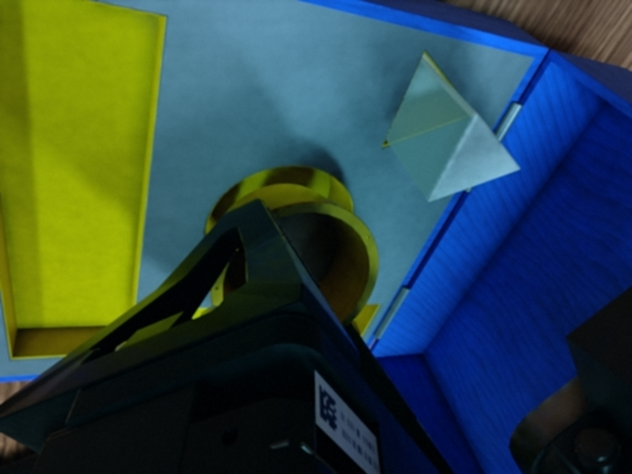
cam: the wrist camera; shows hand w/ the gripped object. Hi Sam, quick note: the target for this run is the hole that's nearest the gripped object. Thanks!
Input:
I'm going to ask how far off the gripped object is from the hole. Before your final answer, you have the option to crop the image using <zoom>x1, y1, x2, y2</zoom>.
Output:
<zoom>50, 80, 380, 410</zoom>
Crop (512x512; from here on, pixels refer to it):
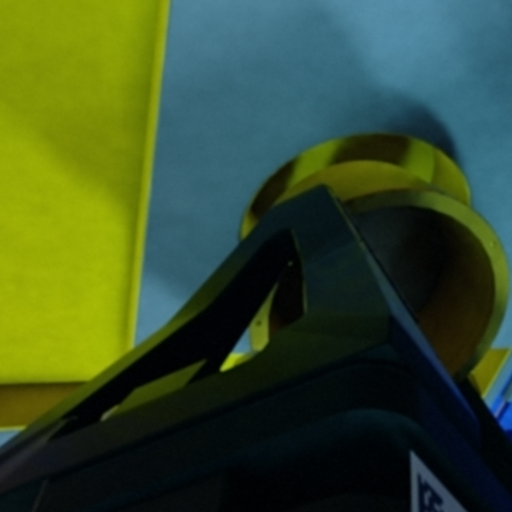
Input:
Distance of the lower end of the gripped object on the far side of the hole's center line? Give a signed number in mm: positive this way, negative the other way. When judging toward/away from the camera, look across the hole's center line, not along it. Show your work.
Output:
Leading end at (353, 258), hole at (359, 231)
Gap along the axis ≈ 10.1 mm
Pushed straight in, it lands at (344, 230)
Its miss has a component of 5.3 px closer to the camera
Scale that way ≈ 2.85 px/mm
Offset = 5.3 / 2.85 = 1.9 mm
=> -1.9
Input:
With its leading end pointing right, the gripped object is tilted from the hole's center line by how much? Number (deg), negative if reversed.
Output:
-7
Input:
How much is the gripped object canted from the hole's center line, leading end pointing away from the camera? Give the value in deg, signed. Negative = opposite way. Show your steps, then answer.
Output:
Leading end at (353, 258)
10 mm back along its center line: (365, 278)
If it were straight, that would be at (363, 288)
The difference has a component of 7.4 px closer to the camera
At about 2.88 px/mm, that's 7.4 / 2.88 = 2.6 mm
Its rear end leans asin(2.6 / 10) = 15° that way, so its leading end points farther from the camera
=> 15
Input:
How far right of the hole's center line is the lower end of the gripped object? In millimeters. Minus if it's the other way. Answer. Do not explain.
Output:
-3.5
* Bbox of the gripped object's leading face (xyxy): [248, 159, 450, 346]
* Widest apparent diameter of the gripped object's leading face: 210 px
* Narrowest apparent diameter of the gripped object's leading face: 178 px
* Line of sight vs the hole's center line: 45°
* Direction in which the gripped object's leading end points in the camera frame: [-0.33, -0.44, 0.83]
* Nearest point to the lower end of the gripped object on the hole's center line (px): (369, 258)
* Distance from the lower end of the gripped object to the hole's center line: 3.9 mm
